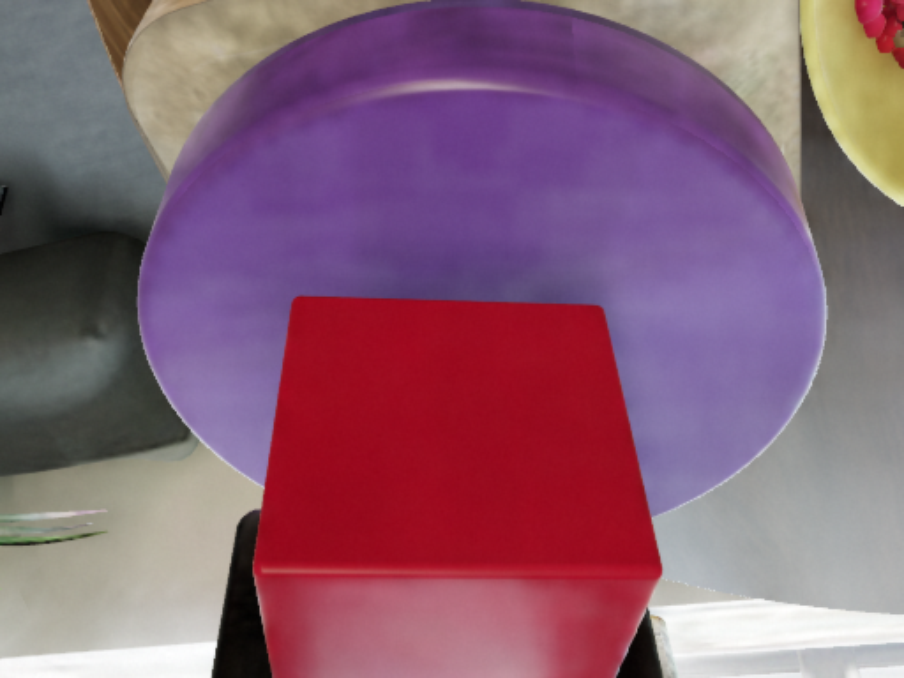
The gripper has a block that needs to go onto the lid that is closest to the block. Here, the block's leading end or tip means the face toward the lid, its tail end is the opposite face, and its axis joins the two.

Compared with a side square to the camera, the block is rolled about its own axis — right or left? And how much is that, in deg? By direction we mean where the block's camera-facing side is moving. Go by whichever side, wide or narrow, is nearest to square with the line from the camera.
Right, 3.6 degrees

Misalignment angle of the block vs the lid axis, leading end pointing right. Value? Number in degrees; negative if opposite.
-4.0

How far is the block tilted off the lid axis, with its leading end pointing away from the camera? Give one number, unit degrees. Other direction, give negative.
3.0

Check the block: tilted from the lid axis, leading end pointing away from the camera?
Yes

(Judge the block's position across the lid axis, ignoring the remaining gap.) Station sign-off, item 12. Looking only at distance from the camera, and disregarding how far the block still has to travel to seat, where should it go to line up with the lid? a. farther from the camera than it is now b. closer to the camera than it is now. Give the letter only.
a

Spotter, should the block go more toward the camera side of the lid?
No
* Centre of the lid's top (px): (477, 382)
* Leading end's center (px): (433, 485)
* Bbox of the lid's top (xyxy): [136, 86, 827, 547]
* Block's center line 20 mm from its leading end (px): (437, 650)
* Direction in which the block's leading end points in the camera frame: [-0.03, -0.71, 0.71]
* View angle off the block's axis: 54.5 degrees
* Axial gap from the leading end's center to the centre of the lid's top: 21.7 mm
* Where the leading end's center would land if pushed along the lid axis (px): (442, 345)
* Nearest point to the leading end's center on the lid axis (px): (474, 520)
